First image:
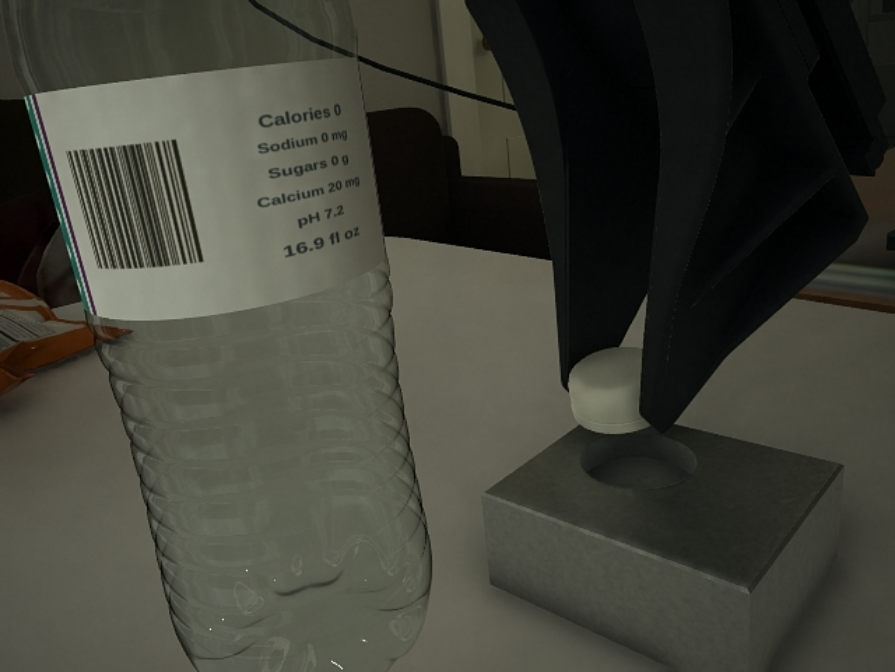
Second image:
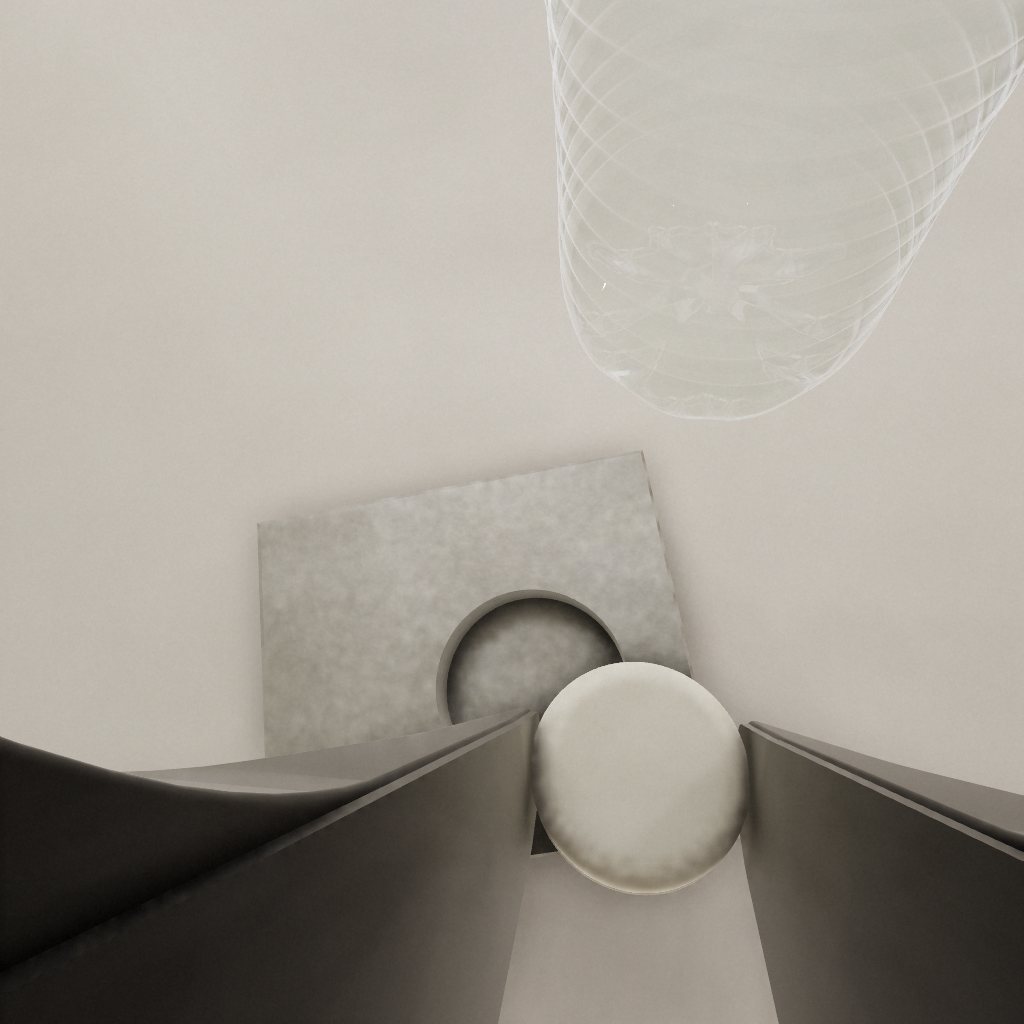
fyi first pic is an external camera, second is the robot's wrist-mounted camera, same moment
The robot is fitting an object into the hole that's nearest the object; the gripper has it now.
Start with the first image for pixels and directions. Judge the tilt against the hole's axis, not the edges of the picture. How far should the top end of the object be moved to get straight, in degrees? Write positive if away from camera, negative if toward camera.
+9°

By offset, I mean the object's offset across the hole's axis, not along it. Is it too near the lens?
No

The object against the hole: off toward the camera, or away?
away

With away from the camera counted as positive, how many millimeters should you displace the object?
-20 mm

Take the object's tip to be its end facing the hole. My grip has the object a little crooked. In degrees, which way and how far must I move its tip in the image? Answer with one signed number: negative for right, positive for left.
7°

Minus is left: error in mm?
-4 mm

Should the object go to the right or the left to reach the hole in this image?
The right

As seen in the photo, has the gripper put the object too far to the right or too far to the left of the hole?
It has put it too far to the left.
